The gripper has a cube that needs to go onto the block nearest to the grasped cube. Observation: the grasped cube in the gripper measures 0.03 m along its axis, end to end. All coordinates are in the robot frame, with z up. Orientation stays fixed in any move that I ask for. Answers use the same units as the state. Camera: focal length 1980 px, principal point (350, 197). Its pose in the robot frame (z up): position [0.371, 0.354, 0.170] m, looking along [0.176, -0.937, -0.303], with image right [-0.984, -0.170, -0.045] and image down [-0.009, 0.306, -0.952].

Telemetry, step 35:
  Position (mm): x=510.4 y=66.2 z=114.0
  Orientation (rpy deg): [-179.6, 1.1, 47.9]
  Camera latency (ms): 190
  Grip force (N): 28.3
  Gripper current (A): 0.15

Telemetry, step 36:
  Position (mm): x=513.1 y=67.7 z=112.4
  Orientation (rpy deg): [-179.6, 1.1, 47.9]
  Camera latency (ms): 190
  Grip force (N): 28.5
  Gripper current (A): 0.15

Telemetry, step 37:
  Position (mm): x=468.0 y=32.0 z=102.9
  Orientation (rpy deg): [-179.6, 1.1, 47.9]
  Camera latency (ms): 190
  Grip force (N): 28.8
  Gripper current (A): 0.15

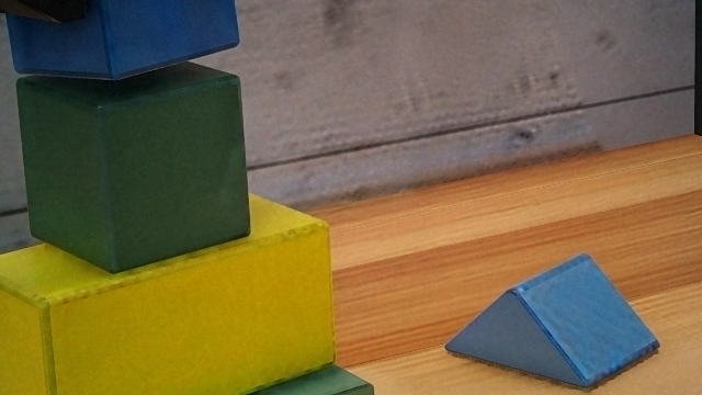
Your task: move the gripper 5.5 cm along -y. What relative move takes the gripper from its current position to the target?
x=0.0 y=-55.0 z=0.0
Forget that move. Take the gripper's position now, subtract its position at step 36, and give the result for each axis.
x=-45.1 y=-35.7 z=-9.5
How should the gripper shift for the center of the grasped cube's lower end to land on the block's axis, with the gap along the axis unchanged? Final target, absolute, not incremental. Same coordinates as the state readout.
x=468.5 y=31.9 z=102.9
